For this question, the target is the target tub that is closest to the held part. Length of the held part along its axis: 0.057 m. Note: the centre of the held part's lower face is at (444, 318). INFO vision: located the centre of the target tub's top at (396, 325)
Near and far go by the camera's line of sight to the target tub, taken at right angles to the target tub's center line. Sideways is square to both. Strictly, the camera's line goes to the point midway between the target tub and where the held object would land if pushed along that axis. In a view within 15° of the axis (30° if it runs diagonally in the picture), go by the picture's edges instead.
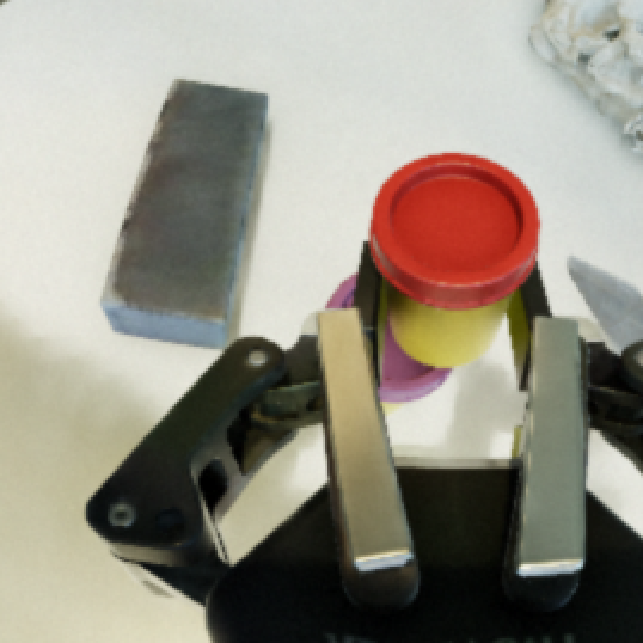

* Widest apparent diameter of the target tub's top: 141 px
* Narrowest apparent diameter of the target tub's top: 124 px
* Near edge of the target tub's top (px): (360, 380)
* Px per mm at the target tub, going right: 3.0
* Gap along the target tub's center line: 8 mm
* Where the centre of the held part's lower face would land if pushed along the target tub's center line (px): (437, 328)
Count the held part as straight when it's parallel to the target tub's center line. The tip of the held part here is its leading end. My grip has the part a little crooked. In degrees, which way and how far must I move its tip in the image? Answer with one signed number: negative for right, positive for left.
13°
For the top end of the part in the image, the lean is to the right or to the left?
left
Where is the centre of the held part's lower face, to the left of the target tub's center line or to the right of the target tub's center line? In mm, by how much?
Right, 12 mm
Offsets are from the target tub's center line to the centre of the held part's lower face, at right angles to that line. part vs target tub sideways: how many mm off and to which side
12 mm, right
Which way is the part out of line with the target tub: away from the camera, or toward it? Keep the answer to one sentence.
It is out of line away from the camera.
